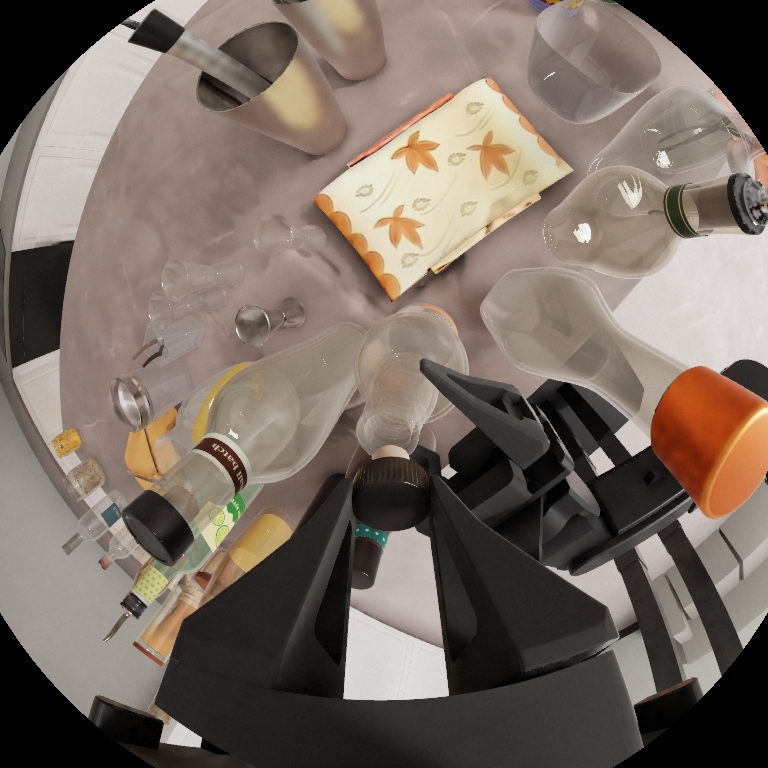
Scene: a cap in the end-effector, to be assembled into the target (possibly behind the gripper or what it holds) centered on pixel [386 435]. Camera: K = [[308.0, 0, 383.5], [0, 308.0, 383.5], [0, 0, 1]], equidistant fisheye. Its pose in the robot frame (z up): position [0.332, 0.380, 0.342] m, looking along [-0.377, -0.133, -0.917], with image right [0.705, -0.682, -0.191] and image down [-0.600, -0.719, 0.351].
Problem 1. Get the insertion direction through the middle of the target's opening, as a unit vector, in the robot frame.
[0.00, 0.00, -1.00]
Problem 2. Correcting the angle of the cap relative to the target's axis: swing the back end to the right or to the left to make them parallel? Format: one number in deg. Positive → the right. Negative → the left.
-12
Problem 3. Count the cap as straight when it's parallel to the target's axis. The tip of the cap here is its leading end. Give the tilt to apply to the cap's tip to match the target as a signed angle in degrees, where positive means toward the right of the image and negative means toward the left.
+12°
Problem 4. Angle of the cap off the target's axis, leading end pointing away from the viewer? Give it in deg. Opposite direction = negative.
-2
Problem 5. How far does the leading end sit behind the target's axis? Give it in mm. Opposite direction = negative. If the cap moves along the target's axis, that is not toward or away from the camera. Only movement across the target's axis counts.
-2.0
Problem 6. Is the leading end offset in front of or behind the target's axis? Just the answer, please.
In front
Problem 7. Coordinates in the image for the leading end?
(390, 458)
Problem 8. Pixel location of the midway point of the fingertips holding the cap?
(391, 489)
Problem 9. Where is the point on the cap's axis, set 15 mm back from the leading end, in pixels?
(391, 484)
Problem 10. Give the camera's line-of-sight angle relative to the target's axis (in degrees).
32
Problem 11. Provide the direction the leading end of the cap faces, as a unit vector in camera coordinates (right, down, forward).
[0.00, -0.44, 0.90]
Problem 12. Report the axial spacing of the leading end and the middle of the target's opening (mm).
19.2
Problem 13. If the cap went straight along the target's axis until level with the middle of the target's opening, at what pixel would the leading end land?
(397, 435)
